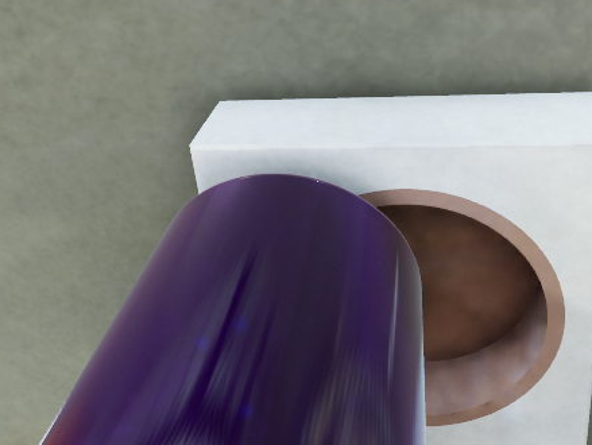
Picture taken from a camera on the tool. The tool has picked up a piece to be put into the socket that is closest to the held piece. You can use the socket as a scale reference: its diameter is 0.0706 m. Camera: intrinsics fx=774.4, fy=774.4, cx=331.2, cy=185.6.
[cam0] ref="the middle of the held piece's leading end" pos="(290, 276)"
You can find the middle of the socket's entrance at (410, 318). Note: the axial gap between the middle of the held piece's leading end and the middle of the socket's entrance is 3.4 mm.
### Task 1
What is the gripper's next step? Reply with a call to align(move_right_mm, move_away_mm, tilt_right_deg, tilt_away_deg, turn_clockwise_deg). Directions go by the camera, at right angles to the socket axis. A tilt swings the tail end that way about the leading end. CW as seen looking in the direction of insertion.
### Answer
align(33.1, 8.0, -2, -4, 0)
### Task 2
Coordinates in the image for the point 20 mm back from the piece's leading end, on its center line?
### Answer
(276, 331)
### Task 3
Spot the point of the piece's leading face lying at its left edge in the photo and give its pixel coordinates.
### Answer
(166, 253)
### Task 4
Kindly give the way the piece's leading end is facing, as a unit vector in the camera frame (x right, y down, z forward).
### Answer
[0.12, -0.56, 0.82]
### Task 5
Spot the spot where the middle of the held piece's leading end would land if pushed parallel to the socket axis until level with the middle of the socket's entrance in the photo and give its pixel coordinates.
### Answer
(293, 269)
